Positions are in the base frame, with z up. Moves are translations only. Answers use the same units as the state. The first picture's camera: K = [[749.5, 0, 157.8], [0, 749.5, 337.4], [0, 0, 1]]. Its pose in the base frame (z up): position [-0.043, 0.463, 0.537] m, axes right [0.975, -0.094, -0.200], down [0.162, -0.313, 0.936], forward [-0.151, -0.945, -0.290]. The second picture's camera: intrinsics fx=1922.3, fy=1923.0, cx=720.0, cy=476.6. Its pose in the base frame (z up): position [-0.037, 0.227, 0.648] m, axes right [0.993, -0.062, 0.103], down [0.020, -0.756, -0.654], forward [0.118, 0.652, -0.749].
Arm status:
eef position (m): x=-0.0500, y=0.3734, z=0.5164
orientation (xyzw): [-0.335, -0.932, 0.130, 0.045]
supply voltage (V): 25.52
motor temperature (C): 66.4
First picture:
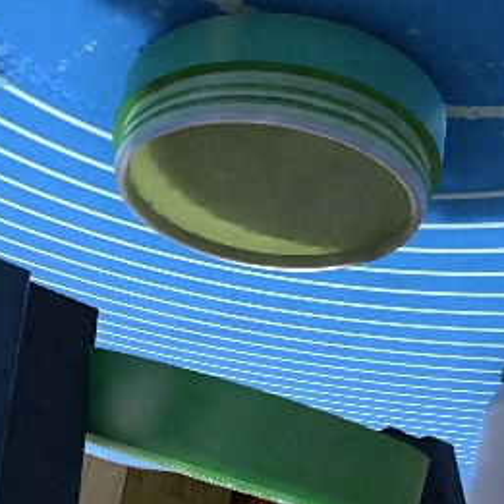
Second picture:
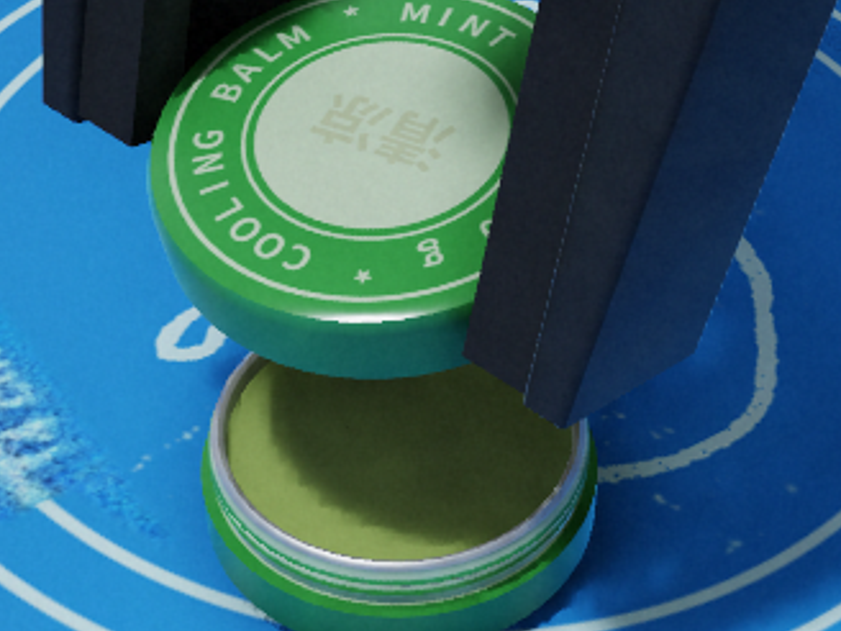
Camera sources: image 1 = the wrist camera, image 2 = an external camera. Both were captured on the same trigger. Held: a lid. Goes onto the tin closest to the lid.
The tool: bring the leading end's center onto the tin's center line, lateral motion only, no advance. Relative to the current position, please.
x=0.0002, y=-0.0052, z=0.0000
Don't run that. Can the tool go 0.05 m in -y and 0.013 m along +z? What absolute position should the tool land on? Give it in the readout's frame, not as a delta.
x=-0.0500, y=0.3234, z=0.5294
